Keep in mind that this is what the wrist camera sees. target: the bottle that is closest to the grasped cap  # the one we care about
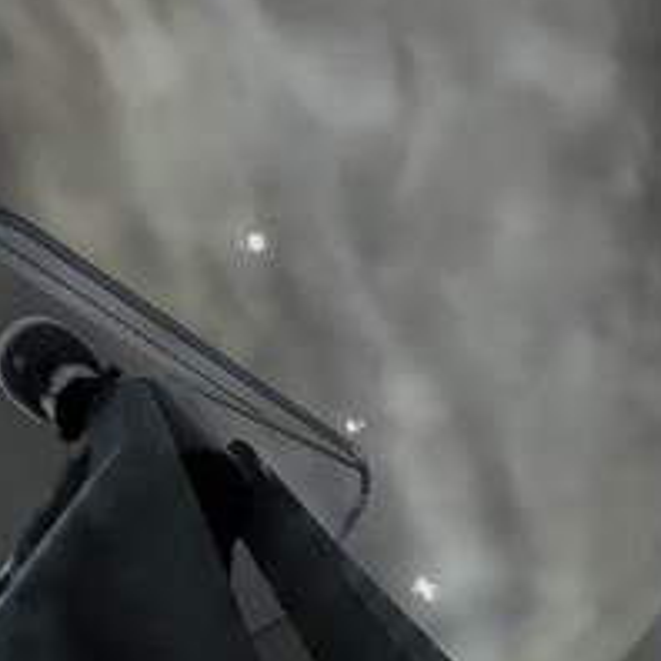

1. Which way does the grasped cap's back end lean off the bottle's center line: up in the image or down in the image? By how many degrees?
Unclear from this view: probably between 17 degrees up and 15 degrees down. I'd look again from closer, or from another side.
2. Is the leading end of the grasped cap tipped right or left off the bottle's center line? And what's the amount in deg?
Hard to tell from this view: probably between 23 degrees left and 9 degrees right. A closer look or another angle would help.
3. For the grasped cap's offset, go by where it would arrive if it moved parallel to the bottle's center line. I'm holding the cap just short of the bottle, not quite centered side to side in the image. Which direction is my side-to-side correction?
Leftward.
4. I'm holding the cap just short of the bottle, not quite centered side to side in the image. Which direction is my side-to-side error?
Rightward.
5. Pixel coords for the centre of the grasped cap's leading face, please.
[135, 425]
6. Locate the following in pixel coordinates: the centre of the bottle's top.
[86, 408]
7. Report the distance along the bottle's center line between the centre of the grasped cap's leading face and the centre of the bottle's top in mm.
Unclear from this far: roughly 11 to 27 mm. A closer look would settle it.
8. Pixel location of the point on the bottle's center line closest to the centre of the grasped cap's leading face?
[105, 427]
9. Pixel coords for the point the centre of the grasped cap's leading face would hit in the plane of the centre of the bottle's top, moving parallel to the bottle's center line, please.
[113, 407]
